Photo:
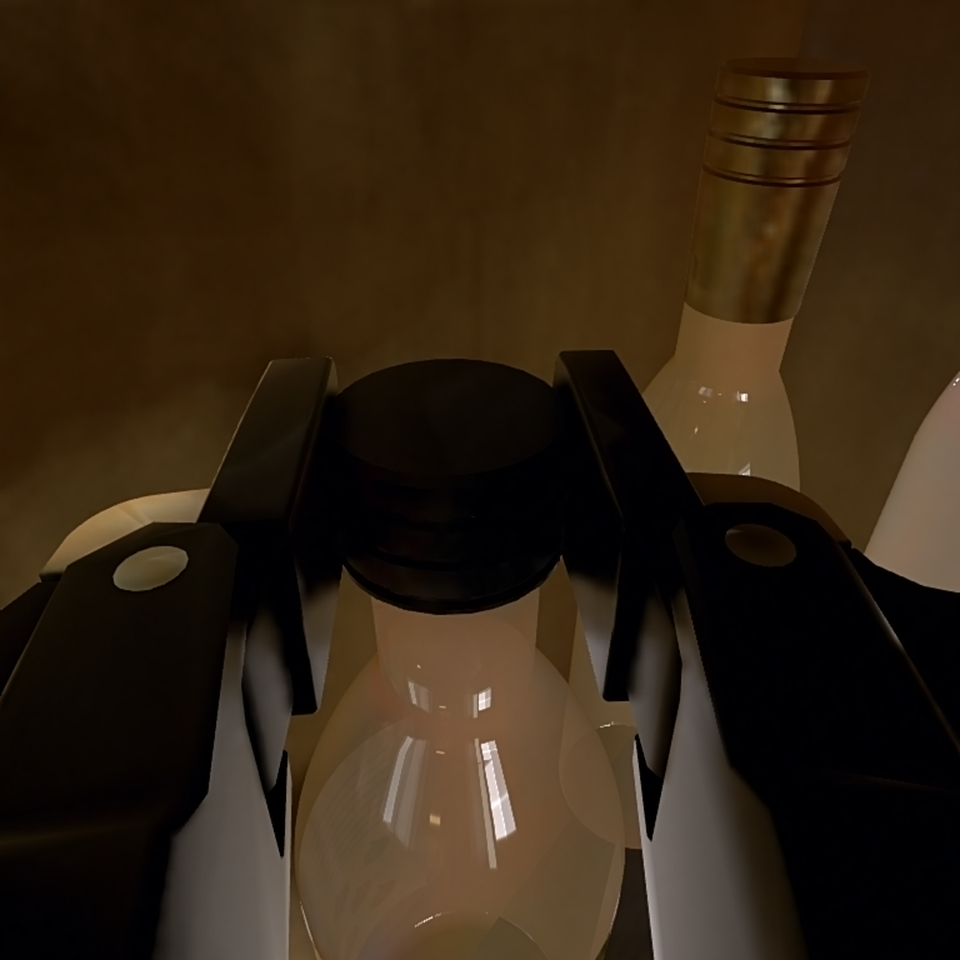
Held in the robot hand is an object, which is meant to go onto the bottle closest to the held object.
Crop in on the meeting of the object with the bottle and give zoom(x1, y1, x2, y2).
zoom(170, 310, 670, 810)
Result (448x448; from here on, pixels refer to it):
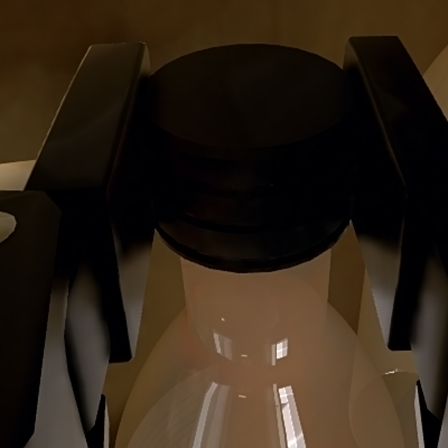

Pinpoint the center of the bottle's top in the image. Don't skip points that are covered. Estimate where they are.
[255, 248]

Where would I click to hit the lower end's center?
[252, 201]

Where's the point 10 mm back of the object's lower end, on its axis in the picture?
[250, 145]

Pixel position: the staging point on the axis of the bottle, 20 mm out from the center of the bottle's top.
[253, 151]

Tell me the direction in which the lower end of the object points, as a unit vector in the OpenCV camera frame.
[0.00, 0.82, 0.57]

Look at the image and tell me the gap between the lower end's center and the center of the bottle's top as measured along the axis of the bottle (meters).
0.014

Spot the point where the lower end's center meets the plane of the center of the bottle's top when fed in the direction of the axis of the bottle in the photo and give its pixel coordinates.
[254, 269]

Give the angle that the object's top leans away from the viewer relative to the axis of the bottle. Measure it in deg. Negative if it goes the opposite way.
+2

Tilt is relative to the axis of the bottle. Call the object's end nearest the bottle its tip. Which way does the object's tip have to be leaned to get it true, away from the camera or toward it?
Away

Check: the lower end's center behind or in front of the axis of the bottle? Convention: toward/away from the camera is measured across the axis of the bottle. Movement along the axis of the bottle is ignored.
In front

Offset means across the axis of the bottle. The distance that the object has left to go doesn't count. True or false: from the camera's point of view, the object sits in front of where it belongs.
True
